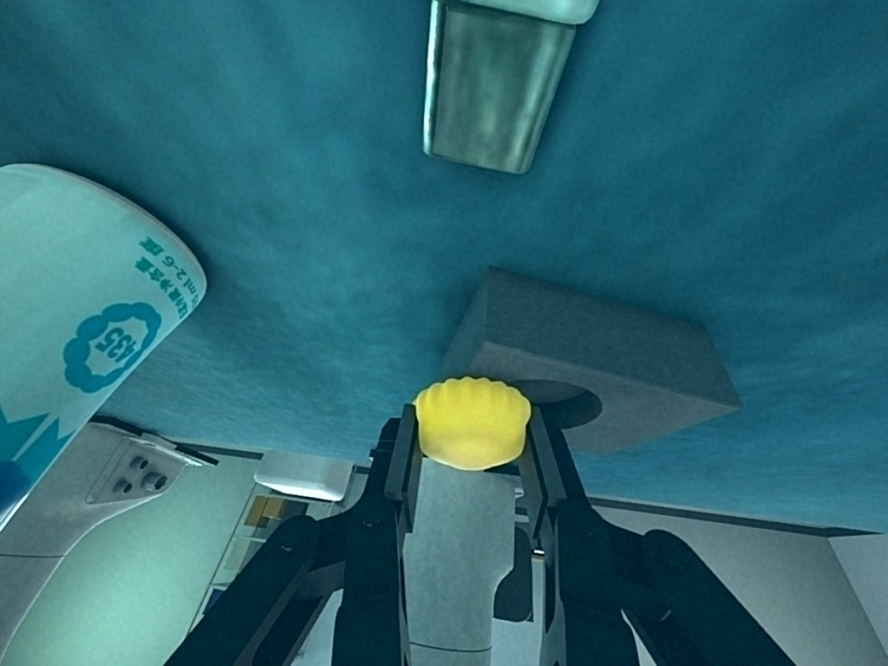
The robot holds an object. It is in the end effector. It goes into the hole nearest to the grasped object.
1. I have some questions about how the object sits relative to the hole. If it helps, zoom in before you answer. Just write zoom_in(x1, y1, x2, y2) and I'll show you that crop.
zoom_in(240, 196, 710, 666)
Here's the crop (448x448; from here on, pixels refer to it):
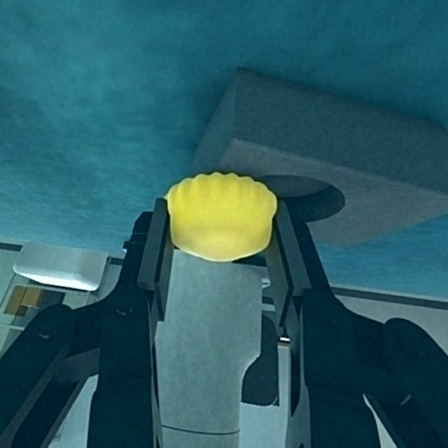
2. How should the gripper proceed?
Swing the object's tail end 5.5° to the left and 4.8° further from the camera, pivoting on its leading end. Shift the object 25.7 mm to the right and 5.0 mm further from the camera. Then push it straight in.
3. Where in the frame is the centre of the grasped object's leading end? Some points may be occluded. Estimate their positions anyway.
(219, 200)
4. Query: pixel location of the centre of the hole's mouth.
(281, 202)
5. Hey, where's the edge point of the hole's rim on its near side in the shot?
(287, 174)
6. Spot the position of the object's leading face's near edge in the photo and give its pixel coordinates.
(214, 169)
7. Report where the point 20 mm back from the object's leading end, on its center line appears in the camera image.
(219, 248)
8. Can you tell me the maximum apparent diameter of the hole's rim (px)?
122 px
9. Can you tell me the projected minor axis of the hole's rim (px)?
49 px
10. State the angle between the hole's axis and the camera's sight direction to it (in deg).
66.4°
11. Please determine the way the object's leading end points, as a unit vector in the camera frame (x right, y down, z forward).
[0.05, -0.74, 0.67]
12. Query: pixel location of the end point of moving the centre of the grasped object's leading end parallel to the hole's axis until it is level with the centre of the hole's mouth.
(219, 194)
